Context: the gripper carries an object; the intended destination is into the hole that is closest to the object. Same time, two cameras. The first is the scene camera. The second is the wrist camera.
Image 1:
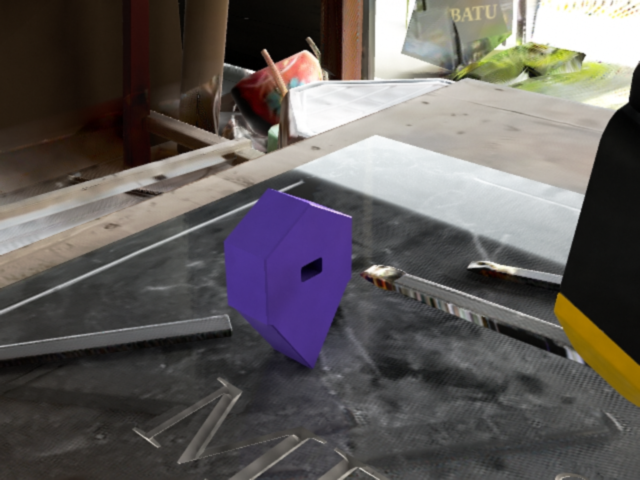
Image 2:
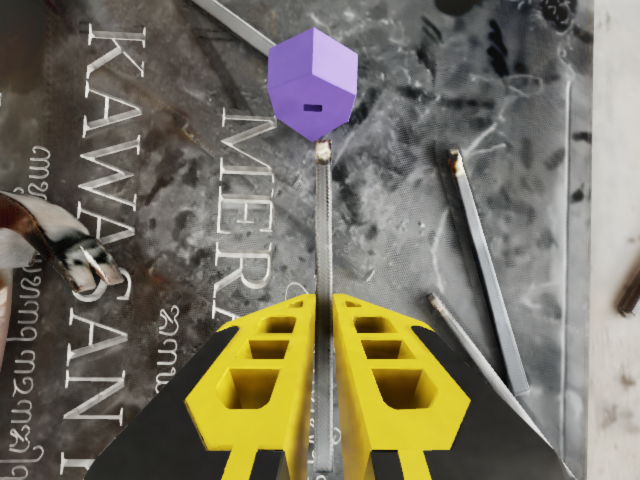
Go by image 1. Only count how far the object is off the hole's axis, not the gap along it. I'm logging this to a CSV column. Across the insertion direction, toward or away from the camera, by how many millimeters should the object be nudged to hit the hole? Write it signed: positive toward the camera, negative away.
2.5
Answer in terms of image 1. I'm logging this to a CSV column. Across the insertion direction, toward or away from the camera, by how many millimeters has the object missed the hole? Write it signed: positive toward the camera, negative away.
-2.5
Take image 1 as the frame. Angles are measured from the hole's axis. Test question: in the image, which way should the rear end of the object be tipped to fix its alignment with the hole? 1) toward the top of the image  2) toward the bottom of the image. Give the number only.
2
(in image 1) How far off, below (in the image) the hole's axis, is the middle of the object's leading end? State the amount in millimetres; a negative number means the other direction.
-5.9
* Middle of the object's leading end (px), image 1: (366, 270)
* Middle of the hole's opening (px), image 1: (311, 269)
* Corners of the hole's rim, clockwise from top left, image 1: (300, 267), (322, 256), (322, 271), (301, 283)
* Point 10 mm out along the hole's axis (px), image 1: (338, 281)
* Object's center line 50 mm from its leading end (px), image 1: (531, 330)
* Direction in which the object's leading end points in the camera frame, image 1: [-0.76, -0.27, 0.59]
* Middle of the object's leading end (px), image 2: (323, 140)
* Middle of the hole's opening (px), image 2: (312, 108)
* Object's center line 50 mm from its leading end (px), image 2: (323, 256)
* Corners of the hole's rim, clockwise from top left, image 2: (301, 104), (322, 105), (322, 111), (302, 110)
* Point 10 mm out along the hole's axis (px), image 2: (311, 130)
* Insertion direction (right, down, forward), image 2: [0.03, -1.00, 0.01]
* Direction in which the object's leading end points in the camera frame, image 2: [0.00, -1.00, 0.04]
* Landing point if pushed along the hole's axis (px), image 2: (325, 104)
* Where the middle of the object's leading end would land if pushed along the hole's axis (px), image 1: (324, 252)
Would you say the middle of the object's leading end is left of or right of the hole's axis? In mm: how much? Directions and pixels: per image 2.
Right, 5.5 mm
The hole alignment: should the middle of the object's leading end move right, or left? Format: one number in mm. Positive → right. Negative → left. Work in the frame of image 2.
-5.5
